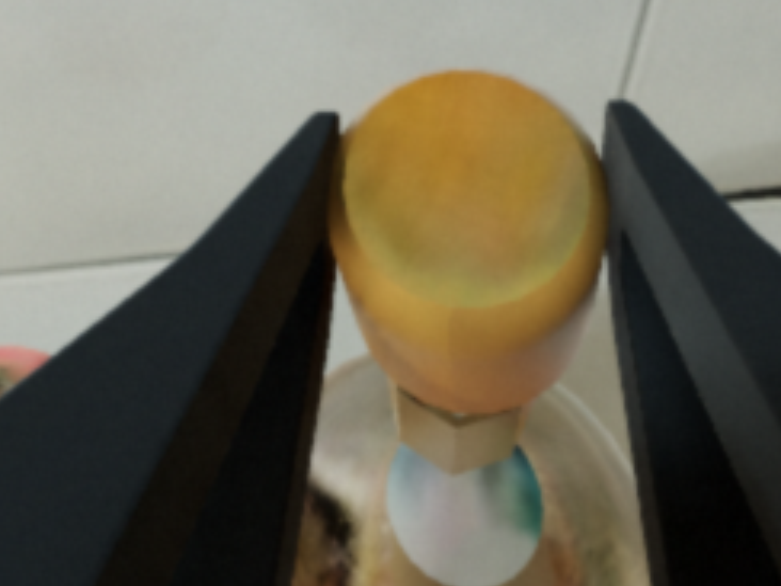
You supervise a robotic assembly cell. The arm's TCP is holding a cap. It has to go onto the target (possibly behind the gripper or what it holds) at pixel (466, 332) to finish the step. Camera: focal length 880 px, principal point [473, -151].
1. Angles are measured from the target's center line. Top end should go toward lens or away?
away

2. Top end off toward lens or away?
toward

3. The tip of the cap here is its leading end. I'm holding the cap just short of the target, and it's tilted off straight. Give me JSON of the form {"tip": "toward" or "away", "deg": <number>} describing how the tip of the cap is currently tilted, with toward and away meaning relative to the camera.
{"tip": "away", "deg": 3}

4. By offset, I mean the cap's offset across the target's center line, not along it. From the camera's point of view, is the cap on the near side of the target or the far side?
The near side.

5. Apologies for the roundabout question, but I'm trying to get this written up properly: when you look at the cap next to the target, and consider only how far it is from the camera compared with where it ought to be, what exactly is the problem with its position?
It's too close to the camera
